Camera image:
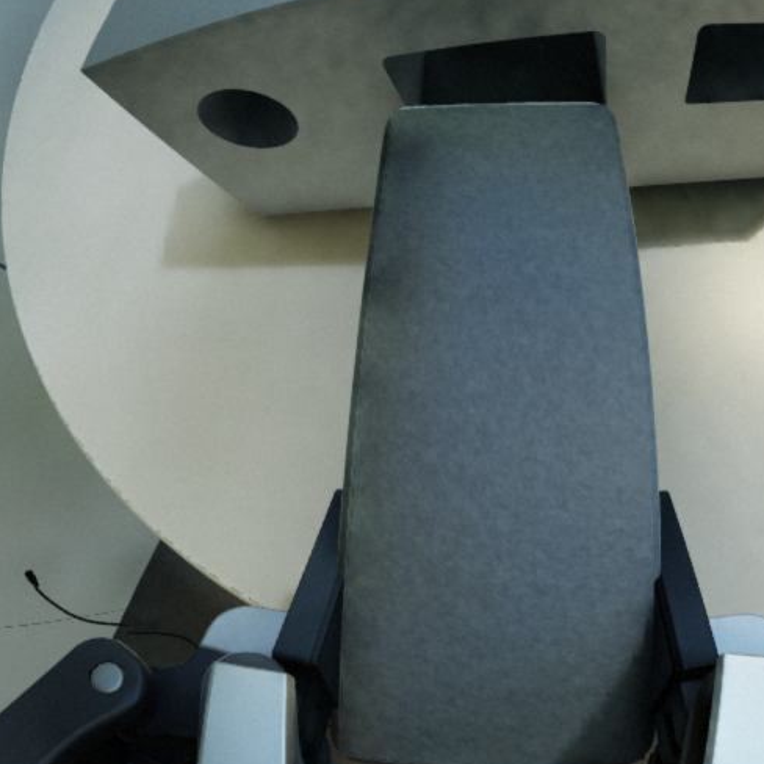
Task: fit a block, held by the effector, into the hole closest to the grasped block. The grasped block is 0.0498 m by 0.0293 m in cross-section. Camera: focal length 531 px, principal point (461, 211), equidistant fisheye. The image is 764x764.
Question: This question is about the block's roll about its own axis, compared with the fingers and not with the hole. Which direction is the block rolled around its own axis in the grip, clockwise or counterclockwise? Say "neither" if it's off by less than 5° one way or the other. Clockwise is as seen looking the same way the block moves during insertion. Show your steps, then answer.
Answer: Across its leading end, its midline runs from (406, 143) to (598, 140)
Square in the fingers, that would run from (406, 143) to (598, 140)
So it's rolled about 0°
Final answer: neither
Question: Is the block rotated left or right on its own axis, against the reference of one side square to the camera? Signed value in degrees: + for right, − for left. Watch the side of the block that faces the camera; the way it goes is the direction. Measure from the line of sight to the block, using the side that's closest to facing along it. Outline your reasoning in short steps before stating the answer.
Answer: Across its leading end, its midline runs from (406, 143) to (598, 140)
Square to the camera, that would run from (406, 143) to (598, 140)
So it's rolled about 0°
Final answer: 0
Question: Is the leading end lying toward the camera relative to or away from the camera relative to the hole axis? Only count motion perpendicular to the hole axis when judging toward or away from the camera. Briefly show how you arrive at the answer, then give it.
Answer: Leading end at (502, 141), hole at (500, 83)
Gap along the axis ≈ 12.4 mm
Pushed straight in, it lands at (501, 98)
Its miss has a component of 15.2 px away from the camera
Scale that way ≈ 2.48 px/mm
Offset = 15.2 / 2.48 = 6.1 mm
Final answer: away
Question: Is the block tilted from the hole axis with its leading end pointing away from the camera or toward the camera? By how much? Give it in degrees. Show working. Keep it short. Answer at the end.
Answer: If it were straight, the block would be seen about 58° from end-on
It's seen about 51° from end-on
Its back end leans 58 - 51 = 7° toward the camera, so its leading end points away from the camera
Final answer: away, 7°
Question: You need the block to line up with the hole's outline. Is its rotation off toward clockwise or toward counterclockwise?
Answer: It's off toward clockwise.
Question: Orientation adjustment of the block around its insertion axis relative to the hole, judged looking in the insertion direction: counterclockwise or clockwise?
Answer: counterclockwise
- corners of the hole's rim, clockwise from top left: (378, 58), (605, 30), (606, 110), (417, 128)
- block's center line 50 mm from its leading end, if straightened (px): (503, 355)
